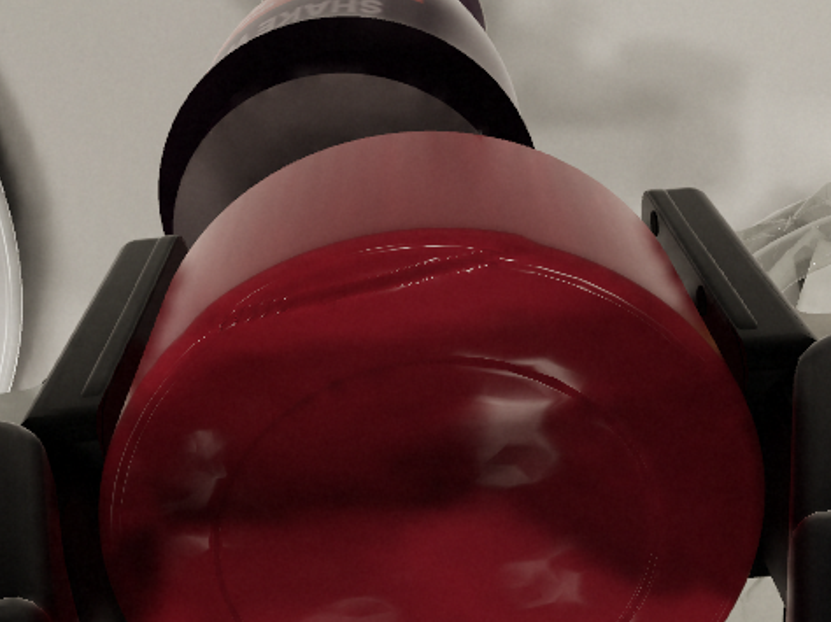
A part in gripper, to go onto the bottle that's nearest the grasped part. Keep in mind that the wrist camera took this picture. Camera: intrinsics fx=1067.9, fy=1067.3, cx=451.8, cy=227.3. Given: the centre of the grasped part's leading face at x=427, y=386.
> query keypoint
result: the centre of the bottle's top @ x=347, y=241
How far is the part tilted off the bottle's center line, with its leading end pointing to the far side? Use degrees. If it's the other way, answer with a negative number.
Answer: -1

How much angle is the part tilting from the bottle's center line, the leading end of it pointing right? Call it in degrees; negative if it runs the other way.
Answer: -1

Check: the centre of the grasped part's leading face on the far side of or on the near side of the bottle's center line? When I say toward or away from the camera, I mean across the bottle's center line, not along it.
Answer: near side

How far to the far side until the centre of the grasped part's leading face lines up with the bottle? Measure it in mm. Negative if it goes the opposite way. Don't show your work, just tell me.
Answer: 1.3
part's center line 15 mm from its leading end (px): x=434, y=488
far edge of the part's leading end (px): x=413, y=597
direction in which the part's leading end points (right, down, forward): [-0.06, -0.40, 0.91]
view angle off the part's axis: 32°
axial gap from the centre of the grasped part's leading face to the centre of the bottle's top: 35.2 mm
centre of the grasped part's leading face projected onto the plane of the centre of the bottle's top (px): x=422, y=234
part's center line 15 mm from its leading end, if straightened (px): x=430, y=487
